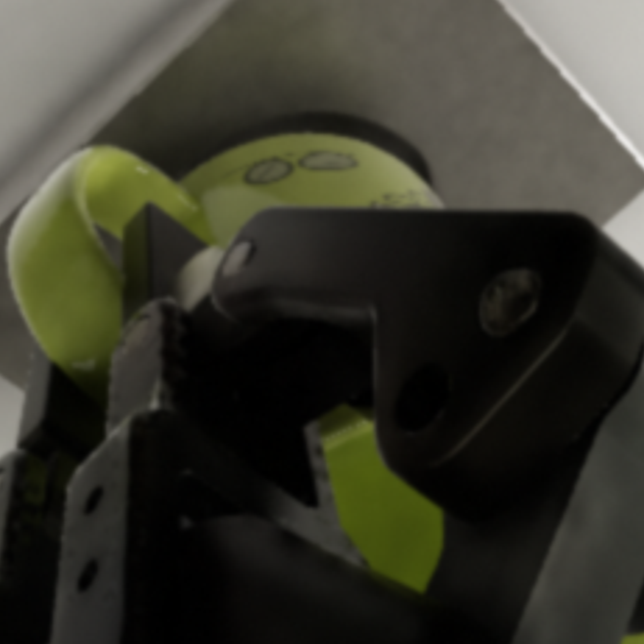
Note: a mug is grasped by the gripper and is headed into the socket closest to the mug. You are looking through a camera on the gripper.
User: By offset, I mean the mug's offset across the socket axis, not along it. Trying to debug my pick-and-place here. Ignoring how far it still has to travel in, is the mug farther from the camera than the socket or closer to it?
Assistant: Closer
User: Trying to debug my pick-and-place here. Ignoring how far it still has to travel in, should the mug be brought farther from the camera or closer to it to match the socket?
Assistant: Farther
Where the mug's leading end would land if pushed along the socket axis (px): (270, 240)
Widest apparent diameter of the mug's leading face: 346 px
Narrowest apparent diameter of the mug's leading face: 294 px
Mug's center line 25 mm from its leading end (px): (316, 354)
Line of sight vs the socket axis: 37 deg
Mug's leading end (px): (291, 291)
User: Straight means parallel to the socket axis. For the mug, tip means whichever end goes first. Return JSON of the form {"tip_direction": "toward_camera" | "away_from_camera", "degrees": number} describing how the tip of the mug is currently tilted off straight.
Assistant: {"tip_direction": "away_from_camera", "degrees": 3}
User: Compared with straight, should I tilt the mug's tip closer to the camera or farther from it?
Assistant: Closer to the camera.
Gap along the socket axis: 22.5 mm
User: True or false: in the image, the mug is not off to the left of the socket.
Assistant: False
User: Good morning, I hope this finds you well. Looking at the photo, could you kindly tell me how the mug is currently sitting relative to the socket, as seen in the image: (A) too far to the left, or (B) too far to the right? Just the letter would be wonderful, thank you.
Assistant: A
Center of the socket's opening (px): (298, 258)
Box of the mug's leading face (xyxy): [117, 132, 454, 436]
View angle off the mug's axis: 35 deg
